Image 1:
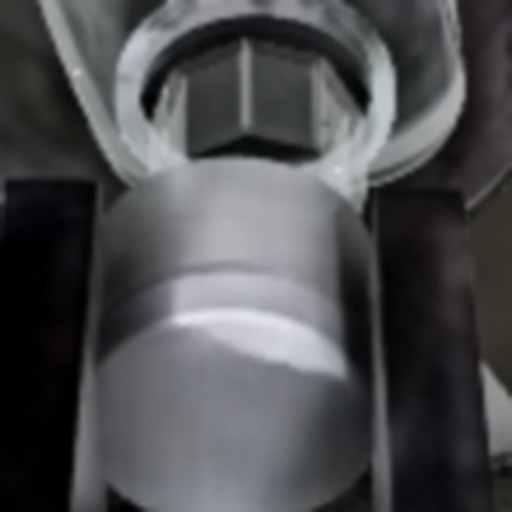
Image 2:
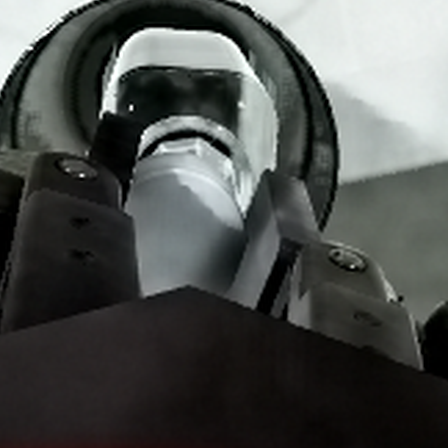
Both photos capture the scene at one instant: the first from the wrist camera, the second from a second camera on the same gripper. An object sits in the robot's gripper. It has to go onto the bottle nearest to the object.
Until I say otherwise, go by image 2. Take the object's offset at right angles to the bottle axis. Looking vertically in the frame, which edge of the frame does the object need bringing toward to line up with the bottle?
The top edge
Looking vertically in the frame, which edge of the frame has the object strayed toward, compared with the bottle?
The bottom edge
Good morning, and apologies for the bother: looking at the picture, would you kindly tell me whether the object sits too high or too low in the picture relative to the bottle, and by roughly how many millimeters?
Too low, by 2.5 mm
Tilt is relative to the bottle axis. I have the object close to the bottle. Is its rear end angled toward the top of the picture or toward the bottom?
Top
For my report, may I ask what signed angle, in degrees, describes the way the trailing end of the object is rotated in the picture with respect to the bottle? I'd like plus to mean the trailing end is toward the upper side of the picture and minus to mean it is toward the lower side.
+2.4°
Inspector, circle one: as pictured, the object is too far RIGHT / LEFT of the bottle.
Left
